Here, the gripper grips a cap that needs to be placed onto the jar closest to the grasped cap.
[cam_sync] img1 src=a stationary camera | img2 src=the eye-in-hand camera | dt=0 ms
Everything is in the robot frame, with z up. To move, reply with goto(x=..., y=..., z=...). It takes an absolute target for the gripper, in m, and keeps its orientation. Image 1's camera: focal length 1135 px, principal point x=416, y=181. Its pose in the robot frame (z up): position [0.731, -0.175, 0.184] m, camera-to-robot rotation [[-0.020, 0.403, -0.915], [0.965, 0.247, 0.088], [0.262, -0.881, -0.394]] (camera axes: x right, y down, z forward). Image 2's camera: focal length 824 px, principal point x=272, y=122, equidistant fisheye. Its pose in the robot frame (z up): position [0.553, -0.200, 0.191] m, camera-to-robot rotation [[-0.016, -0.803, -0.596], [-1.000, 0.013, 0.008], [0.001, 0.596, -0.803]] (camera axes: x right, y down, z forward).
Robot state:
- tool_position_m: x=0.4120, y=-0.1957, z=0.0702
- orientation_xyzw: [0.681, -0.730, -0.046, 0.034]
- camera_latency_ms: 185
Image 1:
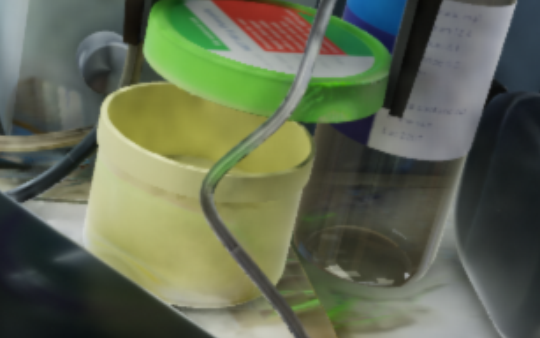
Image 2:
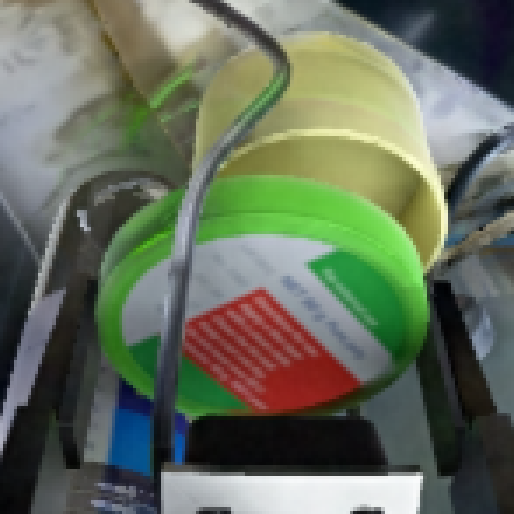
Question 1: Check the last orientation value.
[0.681, -0.730, -0.046, 0.034]
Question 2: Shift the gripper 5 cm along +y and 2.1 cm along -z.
goto(x=0.4120, y=-0.1457, z=0.0492)
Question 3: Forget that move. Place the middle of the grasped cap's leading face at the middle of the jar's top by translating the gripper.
goto(x=0.4080, y=-0.2086, z=0.0473)
